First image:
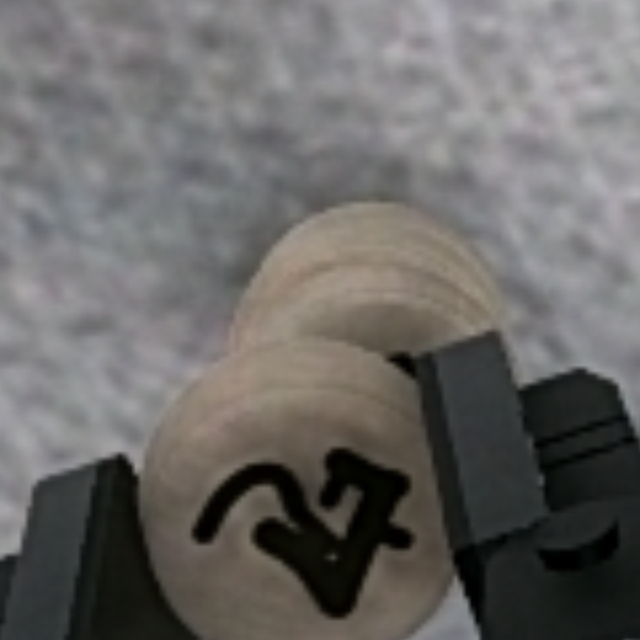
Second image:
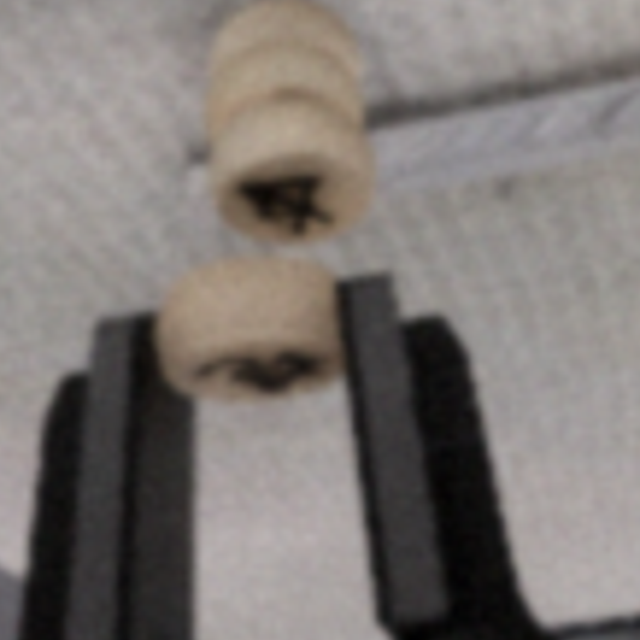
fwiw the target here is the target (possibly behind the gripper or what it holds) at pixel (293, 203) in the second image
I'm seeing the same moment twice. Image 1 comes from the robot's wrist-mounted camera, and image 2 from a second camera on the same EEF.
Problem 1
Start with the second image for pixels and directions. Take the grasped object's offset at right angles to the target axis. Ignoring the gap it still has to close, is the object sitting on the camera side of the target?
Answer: Yes
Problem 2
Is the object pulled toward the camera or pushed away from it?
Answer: pulled
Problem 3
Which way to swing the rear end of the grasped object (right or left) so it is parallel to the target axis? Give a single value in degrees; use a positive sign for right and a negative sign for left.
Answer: -1.7
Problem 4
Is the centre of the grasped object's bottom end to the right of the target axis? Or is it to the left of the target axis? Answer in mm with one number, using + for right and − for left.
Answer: -6
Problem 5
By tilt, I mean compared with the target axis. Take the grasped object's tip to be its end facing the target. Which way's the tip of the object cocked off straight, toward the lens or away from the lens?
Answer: Toward
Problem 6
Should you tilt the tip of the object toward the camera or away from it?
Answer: away
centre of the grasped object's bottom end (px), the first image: (301, 469)
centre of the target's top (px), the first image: (380, 431)
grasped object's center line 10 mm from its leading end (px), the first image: (306, 533)
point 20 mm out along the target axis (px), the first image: (384, 521)
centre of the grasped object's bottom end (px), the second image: (253, 291)
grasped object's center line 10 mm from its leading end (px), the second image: (258, 366)
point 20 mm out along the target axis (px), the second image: (301, 328)
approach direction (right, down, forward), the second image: [-0.04, -0.72, 0.69]
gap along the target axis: 16 mm
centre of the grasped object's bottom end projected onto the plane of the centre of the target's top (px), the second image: (251, 191)
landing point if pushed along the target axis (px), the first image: (304, 400)
